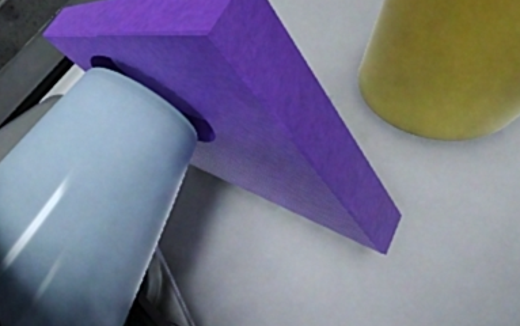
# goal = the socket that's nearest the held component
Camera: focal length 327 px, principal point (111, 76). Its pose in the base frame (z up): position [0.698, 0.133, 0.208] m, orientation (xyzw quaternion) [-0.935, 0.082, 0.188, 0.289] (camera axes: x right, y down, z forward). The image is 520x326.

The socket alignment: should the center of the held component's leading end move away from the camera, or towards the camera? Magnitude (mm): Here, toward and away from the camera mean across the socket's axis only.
Unclear from this view: somewhere between 14.0 mm towards and 3.0 mm towards. I'd look again from closer, or from another side.

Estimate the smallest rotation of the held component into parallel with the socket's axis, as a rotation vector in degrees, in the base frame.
[1, 0, -1]

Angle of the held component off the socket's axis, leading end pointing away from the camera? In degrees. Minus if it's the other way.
1

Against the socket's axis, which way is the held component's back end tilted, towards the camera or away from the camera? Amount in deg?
towards, 1 deg

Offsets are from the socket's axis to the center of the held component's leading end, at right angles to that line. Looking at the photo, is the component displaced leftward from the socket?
Yes

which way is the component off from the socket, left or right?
left

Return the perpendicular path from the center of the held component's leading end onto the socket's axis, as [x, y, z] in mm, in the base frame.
[3.6, -3.1, 5.1]
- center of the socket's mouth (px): (148, 100)
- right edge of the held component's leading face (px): (196, 140)
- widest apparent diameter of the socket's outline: 148 px
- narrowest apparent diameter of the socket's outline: 35 px
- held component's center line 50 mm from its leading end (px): (74, 206)
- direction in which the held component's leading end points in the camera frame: [0.56, -0.79, 0.25]
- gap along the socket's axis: 1.4 mm
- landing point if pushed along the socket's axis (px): (143, 101)
